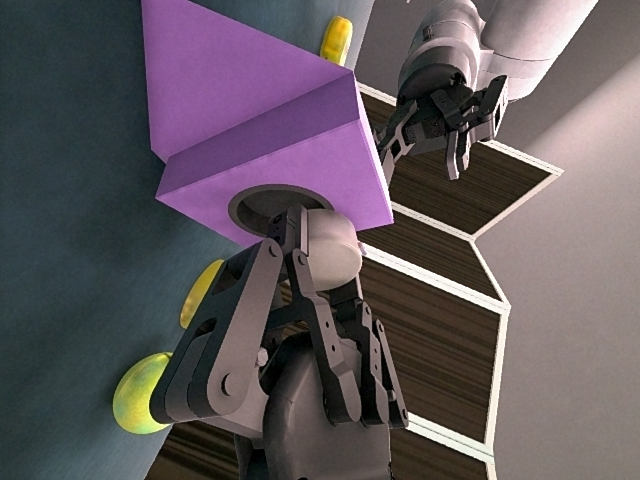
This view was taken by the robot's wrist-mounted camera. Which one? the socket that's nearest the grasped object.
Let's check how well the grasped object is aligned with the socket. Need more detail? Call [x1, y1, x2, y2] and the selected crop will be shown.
[190, 90, 420, 320]
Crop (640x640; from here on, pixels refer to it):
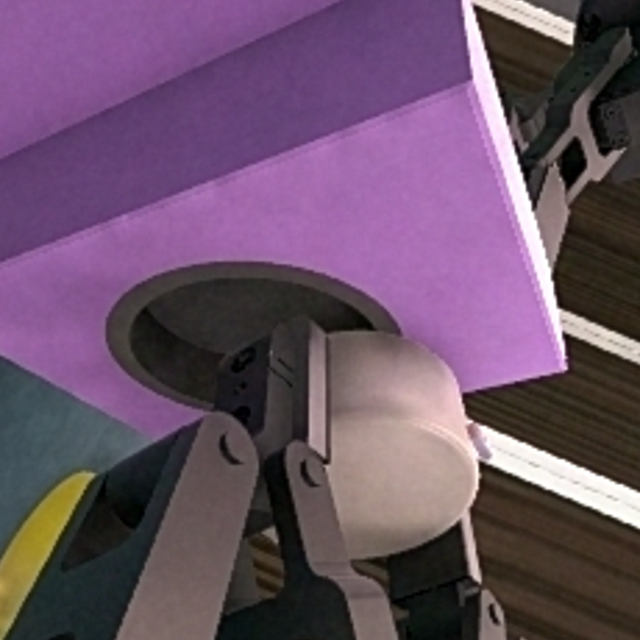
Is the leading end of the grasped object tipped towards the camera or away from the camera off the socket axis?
Away
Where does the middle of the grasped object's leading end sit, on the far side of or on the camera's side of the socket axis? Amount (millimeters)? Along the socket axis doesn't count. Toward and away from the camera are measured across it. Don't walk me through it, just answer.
14 mm to the far side
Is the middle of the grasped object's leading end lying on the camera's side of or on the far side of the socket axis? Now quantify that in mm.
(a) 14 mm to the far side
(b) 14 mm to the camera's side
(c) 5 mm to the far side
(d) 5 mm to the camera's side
a
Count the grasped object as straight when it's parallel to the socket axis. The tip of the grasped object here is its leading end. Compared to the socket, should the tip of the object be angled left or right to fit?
Right.
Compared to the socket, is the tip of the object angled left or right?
Left.
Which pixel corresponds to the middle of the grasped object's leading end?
[353, 413]
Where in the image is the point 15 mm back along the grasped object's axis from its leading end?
[357, 458]
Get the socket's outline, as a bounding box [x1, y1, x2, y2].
[128, 277, 382, 410]
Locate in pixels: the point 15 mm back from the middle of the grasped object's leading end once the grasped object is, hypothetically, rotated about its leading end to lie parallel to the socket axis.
[354, 468]
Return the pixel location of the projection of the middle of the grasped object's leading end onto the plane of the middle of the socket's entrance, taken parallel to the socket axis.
[352, 385]
